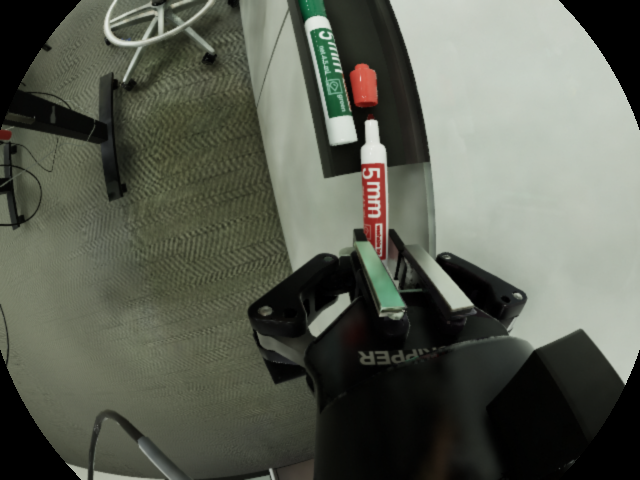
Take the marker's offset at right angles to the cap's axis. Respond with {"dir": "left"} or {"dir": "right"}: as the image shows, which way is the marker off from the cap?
{"dir": "right"}
